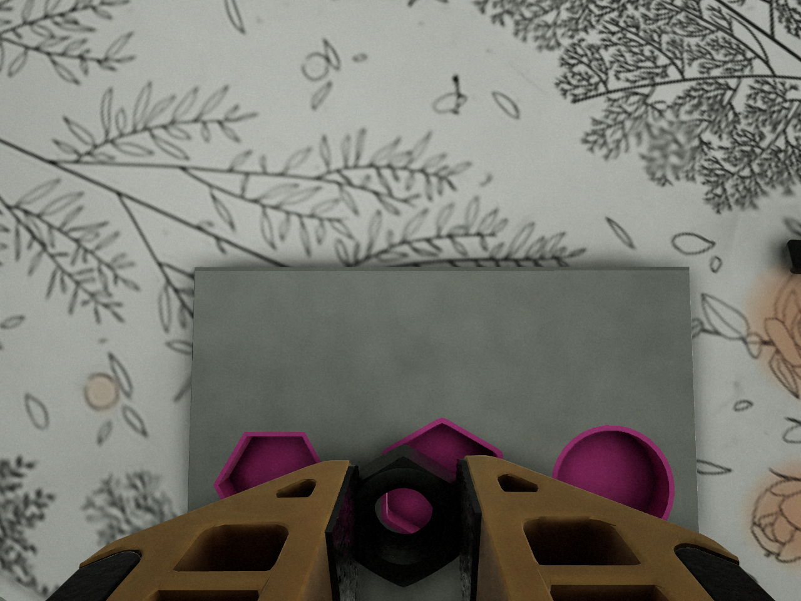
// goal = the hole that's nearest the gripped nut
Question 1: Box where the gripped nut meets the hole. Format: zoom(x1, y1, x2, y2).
zoom(190, 261, 530, 601)
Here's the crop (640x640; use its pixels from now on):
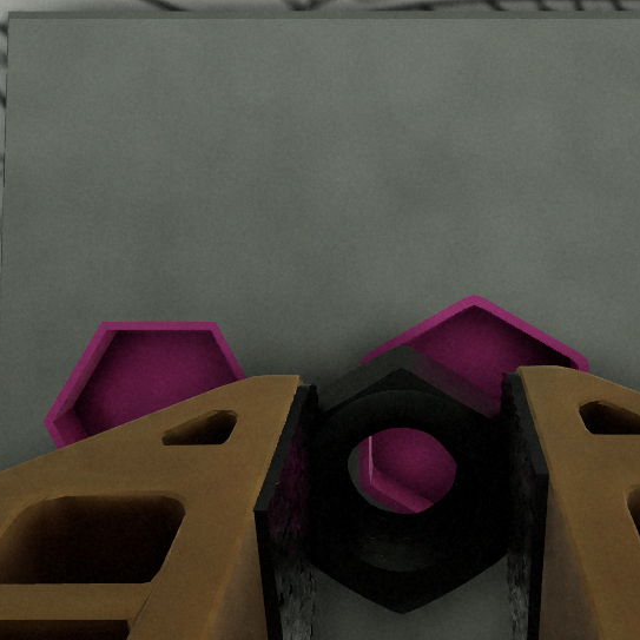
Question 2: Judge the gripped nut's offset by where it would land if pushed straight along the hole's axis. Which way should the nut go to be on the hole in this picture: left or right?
right
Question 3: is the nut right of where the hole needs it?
no
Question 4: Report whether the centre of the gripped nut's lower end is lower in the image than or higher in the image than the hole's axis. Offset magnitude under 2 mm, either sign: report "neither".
neither
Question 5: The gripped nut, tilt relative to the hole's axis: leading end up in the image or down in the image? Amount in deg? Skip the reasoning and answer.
up, 3°
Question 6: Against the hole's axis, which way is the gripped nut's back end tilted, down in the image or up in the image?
down
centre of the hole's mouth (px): [474, 424]
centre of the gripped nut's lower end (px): [402, 453]
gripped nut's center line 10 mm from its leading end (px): [401, 492]
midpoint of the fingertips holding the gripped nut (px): [402, 413]
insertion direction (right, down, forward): [0.02, 0.08, 1.00]
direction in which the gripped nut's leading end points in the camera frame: [0.02, 0.03, 1.00]
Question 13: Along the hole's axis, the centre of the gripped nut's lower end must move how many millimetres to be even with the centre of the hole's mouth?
Unclear when looking along the axis: roughly 5 to 18 mm. A look from the side would settle it.
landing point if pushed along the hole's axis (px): [404, 425]
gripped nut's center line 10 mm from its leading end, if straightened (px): [401, 486]
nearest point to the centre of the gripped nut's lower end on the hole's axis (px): [480, 451]
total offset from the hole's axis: 7 mm
